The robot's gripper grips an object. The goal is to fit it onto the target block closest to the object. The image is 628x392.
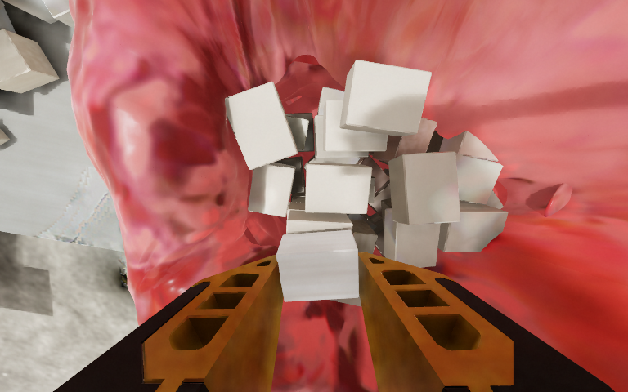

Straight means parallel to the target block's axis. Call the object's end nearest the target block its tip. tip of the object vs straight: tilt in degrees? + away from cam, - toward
-3.6°
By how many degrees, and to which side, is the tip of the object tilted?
4.4° to the right
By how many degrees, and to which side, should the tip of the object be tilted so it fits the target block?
4.4° to the left
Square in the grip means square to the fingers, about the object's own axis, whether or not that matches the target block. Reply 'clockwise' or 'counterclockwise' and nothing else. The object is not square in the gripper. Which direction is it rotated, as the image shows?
counterclockwise
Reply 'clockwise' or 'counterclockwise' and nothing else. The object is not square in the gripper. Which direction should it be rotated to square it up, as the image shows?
clockwise
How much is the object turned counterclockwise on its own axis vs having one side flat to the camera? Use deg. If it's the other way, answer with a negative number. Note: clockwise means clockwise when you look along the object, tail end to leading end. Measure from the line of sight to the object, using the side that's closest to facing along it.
4.0
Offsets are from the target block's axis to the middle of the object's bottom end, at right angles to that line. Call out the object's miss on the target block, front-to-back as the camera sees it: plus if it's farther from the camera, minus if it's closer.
+4 mm
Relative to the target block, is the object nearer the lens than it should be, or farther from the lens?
Farther
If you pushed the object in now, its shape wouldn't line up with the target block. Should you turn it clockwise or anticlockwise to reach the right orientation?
Turn it clockwise.
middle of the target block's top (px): (318, 245)
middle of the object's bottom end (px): (318, 253)
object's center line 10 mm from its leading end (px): (318, 266)
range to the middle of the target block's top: 10.5 cm
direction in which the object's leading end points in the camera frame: [0.02, -0.32, 0.95]
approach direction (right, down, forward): [-0.05, -0.25, 0.97]
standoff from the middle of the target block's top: 2 mm
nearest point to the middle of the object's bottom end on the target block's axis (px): (318, 247)
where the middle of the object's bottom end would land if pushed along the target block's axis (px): (318, 251)
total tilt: 5.7 degrees
